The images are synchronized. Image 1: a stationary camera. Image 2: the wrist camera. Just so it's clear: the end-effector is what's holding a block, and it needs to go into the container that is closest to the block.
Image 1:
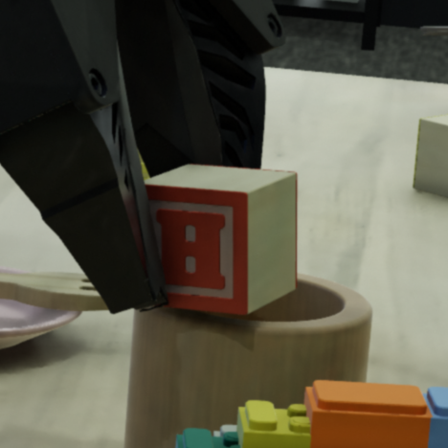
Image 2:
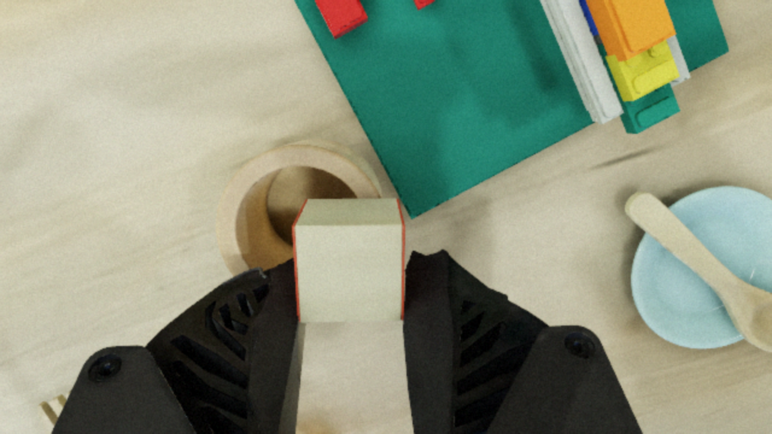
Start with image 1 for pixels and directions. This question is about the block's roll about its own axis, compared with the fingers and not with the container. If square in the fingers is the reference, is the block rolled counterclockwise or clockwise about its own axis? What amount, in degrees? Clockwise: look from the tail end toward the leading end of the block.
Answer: Clockwise, 1°

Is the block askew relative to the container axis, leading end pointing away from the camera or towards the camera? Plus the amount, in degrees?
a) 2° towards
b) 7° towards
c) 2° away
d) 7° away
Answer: a

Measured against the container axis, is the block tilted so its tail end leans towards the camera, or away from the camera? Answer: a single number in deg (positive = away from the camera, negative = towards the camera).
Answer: 2

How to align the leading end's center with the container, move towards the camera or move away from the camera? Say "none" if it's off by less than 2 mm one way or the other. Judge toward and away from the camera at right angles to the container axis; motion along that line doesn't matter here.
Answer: Away

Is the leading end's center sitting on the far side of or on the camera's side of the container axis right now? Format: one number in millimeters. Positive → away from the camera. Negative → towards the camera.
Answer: -15.0

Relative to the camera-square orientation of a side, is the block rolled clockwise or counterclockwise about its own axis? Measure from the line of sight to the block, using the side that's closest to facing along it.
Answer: Clockwise

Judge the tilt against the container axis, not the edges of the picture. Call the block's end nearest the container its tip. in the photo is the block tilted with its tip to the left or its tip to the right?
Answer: right

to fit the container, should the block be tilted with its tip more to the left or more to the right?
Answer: left
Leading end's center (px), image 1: (217, 296)
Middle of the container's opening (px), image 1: (254, 295)
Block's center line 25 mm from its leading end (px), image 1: (216, 193)
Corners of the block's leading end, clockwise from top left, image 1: (134, 304), (189, 278), (297, 289), (246, 315)
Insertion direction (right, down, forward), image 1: [-0.08, 0.97, 0.22]
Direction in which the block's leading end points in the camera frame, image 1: [0.00, 0.98, 0.18]
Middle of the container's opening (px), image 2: (302, 231)
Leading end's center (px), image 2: (353, 240)
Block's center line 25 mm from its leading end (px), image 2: (350, 269)
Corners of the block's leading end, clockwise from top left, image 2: (305, 198), (398, 198), (397, 279), (309, 280)
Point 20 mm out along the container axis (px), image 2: (292, 247)
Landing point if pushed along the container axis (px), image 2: (353, 237)
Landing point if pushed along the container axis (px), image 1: (216, 308)

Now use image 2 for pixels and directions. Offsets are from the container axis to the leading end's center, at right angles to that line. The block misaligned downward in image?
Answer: Yes

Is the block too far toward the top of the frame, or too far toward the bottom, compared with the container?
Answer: Too far toward the bottom

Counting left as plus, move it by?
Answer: 17.3 mm

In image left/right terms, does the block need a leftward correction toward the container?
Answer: Yes
